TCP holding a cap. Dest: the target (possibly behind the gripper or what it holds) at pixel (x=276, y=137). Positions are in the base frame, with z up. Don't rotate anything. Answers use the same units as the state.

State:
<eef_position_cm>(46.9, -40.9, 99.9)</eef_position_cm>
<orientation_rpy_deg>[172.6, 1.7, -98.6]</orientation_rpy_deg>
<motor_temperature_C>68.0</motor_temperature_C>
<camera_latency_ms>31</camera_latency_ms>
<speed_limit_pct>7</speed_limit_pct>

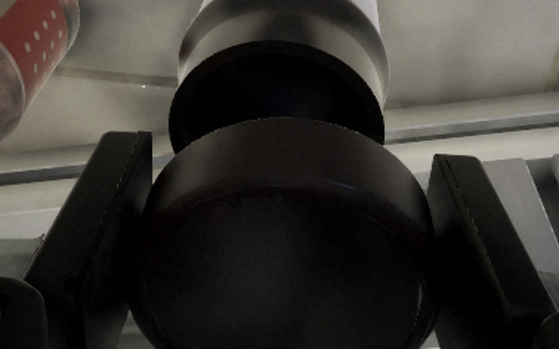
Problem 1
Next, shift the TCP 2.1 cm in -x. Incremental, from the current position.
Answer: (-2.1, 0.0, 0.0)
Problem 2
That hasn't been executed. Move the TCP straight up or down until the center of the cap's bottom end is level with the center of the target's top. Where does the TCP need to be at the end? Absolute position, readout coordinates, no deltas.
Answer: (46.9, -40.9, 97.5)
